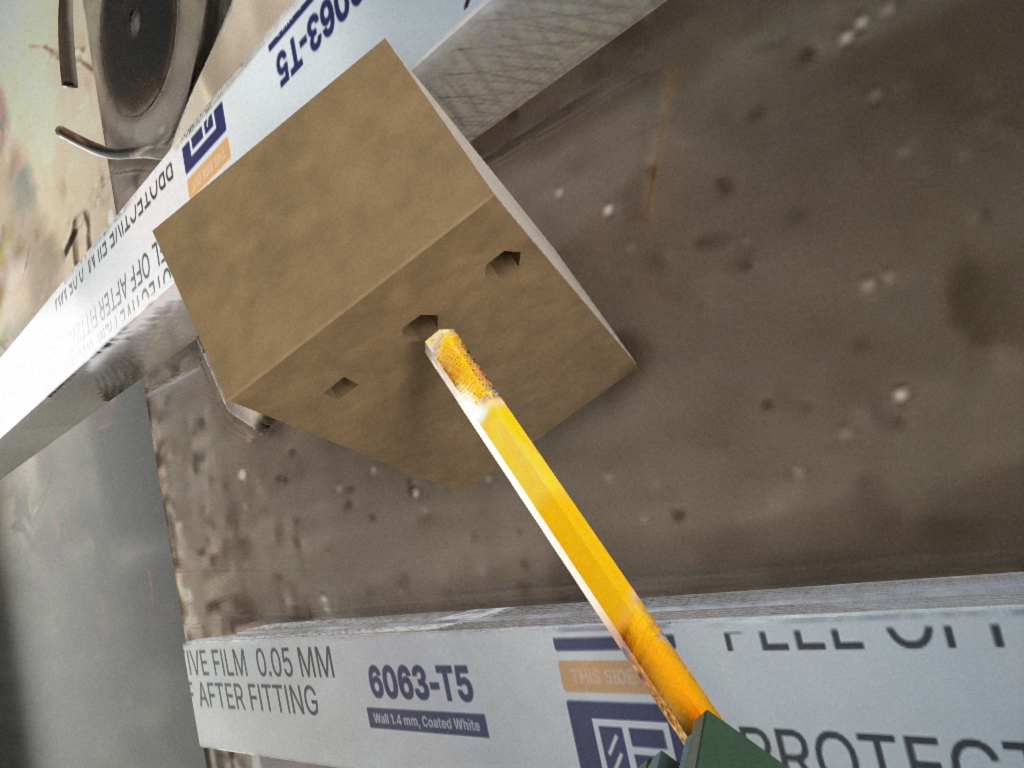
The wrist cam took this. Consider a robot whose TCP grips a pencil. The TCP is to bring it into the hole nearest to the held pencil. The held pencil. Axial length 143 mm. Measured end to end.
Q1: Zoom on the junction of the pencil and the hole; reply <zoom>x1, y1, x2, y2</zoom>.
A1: <zoom>350, 270, 540, 460</zoom>
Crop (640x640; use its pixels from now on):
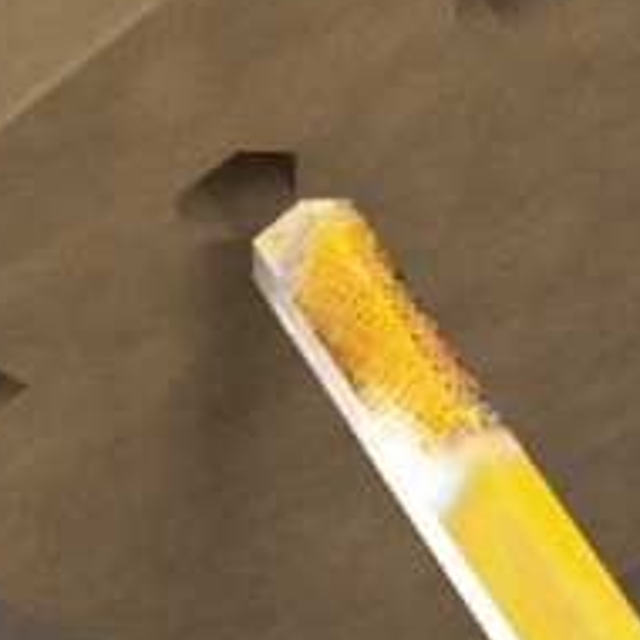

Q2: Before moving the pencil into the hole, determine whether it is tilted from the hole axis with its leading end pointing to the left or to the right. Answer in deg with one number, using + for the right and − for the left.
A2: -3

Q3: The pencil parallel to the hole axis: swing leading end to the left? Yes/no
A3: no

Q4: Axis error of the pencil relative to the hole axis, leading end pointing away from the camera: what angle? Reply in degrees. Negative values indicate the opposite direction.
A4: 1

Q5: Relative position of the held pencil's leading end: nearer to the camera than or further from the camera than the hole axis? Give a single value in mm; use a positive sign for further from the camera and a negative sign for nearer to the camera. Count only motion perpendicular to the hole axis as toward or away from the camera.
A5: -3.1

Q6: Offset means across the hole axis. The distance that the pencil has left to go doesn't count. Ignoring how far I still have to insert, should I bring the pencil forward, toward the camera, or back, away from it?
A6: I should bring it back.
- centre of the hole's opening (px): [237, 196]
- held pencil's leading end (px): [301, 238]
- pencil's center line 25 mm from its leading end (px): [496, 529]

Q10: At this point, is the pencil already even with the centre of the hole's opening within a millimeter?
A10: no
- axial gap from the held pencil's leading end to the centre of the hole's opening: 7.1 mm
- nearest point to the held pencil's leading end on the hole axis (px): [284, 276]
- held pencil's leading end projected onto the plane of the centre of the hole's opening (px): [253, 158]
